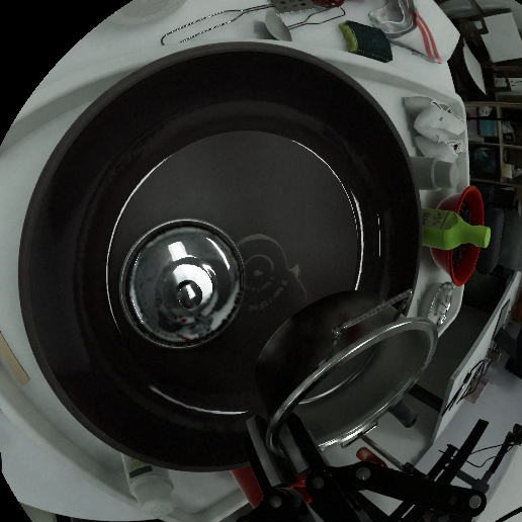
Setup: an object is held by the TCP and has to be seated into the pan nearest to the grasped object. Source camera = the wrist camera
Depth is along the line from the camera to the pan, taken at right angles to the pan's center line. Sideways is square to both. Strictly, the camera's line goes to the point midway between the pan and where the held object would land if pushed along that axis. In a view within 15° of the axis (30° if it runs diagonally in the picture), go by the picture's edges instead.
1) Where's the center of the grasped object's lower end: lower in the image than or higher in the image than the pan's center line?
lower
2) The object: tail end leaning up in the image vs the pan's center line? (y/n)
no
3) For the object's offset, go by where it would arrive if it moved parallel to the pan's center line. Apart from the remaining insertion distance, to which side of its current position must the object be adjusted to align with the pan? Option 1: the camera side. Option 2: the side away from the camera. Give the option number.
1
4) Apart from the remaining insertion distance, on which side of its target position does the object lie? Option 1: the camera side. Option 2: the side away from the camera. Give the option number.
2
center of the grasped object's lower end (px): (326, 353)
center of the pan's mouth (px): (295, 296)
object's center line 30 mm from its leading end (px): (356, 393)
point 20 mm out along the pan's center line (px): (315, 307)
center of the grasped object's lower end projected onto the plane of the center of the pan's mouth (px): (292, 329)
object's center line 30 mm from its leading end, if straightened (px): (365, 380)
